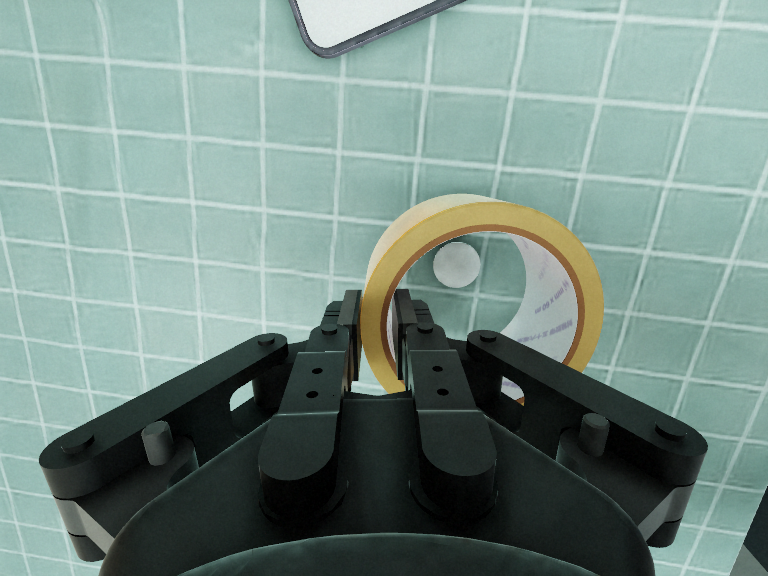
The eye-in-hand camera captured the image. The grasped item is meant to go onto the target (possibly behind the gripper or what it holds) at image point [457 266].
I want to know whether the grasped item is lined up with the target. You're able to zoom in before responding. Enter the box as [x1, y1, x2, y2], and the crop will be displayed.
[320, 140, 570, 390]
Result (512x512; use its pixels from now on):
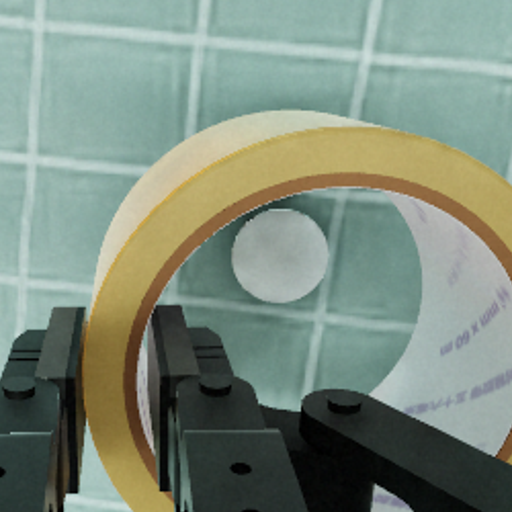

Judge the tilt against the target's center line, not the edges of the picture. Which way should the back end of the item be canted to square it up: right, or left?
It should be canted left.
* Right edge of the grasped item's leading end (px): (462, 298)
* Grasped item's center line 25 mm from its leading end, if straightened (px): (288, 330)

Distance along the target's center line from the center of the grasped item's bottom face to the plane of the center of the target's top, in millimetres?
Hard to tell when looking along the axis: probably 20 to 44 mm. A side view would settle it.

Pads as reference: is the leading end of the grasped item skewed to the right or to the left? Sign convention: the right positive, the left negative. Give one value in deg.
+1
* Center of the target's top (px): (280, 258)
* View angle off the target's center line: 14°
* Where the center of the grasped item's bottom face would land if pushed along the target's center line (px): (268, 266)
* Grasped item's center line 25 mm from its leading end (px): (298, 331)
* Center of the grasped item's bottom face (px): (278, 299)

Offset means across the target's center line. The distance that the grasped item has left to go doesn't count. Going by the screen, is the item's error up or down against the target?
The error is down on the screen.

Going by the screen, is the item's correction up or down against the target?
The correction is up on the screen.
